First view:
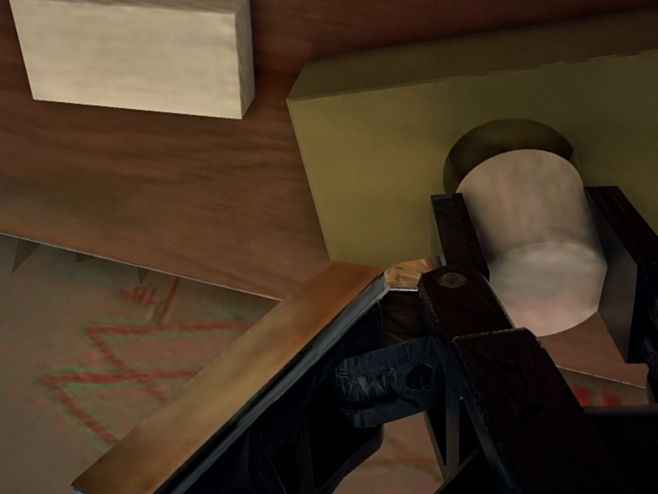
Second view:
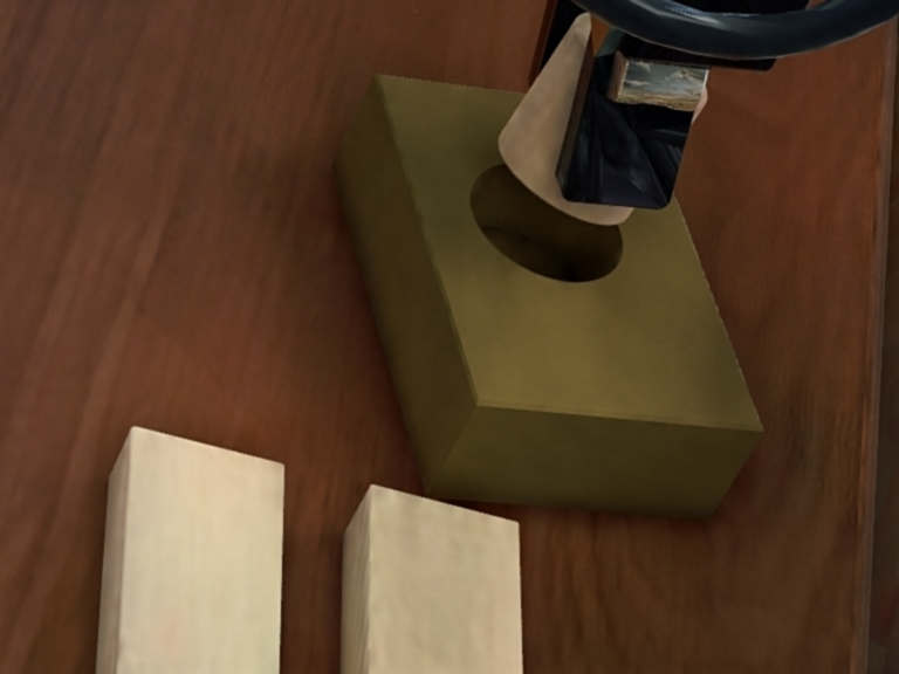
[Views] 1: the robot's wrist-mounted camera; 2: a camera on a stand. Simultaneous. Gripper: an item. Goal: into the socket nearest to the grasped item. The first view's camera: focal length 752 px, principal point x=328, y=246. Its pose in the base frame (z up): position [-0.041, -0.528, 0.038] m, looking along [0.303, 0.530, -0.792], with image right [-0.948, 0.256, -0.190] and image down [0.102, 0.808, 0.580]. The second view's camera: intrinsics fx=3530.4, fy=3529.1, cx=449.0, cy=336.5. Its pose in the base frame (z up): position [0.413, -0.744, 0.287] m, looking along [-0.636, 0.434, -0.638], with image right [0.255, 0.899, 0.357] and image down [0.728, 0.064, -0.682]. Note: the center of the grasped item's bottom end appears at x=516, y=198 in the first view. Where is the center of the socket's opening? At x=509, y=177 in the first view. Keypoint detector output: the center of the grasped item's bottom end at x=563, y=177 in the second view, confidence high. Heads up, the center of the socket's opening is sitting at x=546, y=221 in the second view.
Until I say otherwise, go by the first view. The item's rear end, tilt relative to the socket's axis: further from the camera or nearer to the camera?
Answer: further
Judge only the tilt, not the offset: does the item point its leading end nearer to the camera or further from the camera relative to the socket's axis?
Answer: nearer
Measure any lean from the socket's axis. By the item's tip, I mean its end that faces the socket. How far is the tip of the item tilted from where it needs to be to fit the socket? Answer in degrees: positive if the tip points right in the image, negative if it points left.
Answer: -9°
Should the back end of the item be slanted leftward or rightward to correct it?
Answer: It should be slanted leftward.
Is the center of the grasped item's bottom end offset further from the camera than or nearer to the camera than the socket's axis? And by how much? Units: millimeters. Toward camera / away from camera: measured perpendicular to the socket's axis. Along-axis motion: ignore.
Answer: 0.6 mm nearer
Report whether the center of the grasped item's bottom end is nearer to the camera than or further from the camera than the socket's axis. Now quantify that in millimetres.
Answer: 0.6 mm nearer
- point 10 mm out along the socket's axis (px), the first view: x=509, y=199
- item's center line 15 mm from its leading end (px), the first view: x=528, y=244
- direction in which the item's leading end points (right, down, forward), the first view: [0.01, -0.71, 0.71]
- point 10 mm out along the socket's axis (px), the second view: x=566, y=184
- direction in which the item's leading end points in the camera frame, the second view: [-0.49, 0.75, 0.45]
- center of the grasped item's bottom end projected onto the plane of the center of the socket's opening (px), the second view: x=542, y=215
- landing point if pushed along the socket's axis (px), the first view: x=516, y=175
